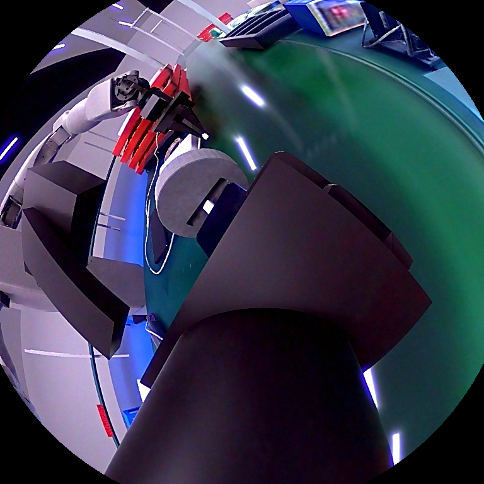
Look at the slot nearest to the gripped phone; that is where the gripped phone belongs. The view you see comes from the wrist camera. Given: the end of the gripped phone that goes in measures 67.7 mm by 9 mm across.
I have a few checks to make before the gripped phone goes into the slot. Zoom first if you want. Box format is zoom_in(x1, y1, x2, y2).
zoom_in(160, 150, 260, 250)
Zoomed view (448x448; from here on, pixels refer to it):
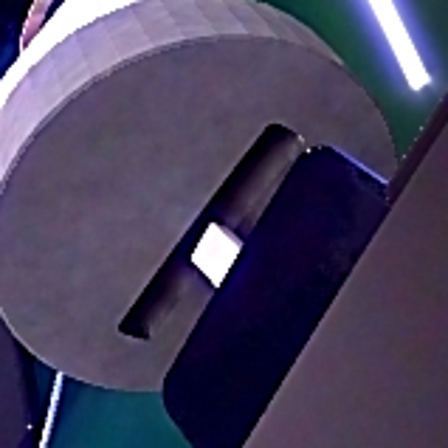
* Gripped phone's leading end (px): x=208, y=242
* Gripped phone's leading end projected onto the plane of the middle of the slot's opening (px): x=205, y=236
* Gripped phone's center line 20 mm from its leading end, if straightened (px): x=233, y=292
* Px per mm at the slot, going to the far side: 3.0
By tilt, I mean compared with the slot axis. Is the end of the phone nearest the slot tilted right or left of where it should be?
left
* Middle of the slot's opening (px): x=204, y=237
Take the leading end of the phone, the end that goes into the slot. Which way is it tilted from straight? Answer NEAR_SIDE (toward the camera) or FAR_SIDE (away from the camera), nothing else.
FAR_SIDE
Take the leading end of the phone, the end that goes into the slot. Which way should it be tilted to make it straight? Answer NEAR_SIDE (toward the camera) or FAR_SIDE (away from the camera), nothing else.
NEAR_SIDE
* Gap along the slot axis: 2.4 mm
